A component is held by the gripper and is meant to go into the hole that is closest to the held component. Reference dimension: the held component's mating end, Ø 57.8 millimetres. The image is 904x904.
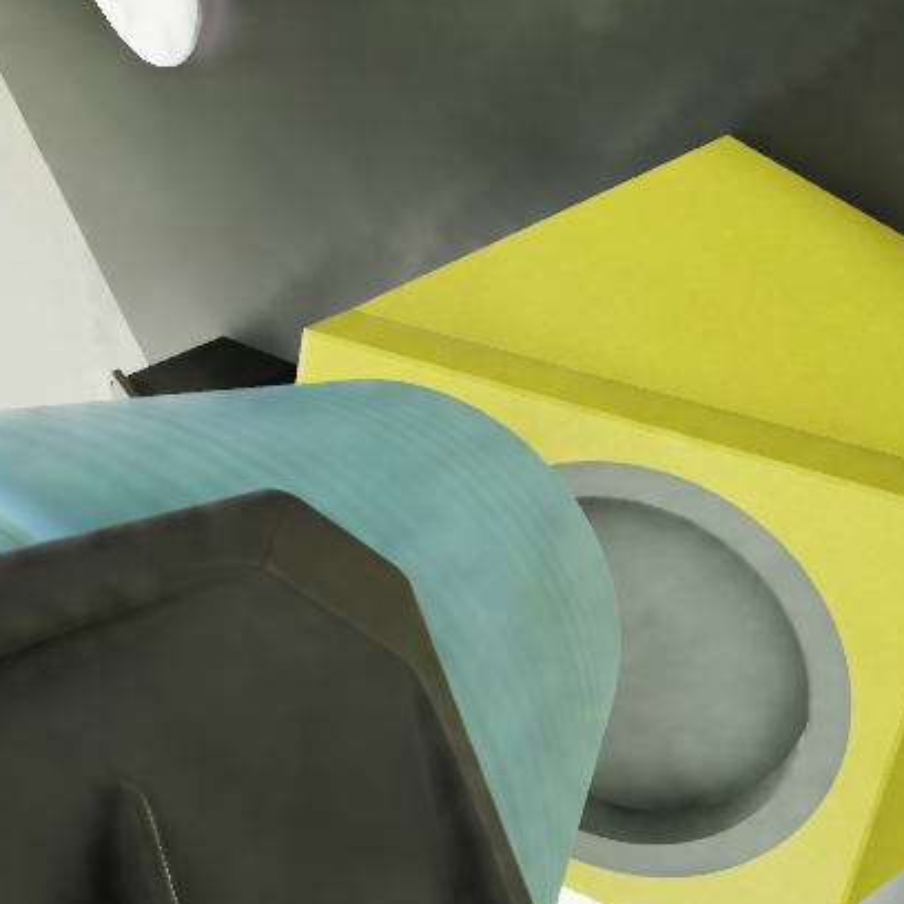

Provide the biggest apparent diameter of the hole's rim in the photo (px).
389
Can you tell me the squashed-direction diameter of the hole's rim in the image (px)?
325
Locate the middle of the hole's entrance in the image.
(612, 674)
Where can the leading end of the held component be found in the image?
(392, 604)
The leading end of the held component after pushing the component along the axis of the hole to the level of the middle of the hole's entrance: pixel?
(537, 469)
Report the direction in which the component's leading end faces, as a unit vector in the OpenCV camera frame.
[0.48, -0.18, 0.86]
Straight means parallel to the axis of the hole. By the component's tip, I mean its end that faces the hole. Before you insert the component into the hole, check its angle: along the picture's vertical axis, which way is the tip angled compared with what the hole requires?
Down
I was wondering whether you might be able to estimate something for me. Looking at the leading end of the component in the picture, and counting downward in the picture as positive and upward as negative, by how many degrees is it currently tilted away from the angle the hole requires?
+1.6°
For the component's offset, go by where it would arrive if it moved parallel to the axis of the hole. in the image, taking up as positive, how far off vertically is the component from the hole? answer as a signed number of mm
+32.0 mm
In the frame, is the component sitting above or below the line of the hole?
Above
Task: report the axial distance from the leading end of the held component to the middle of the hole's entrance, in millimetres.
57.6
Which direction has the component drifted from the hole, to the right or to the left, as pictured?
It has drifted to the left.
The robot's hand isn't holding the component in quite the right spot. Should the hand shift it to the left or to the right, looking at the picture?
It should shift it to the right.
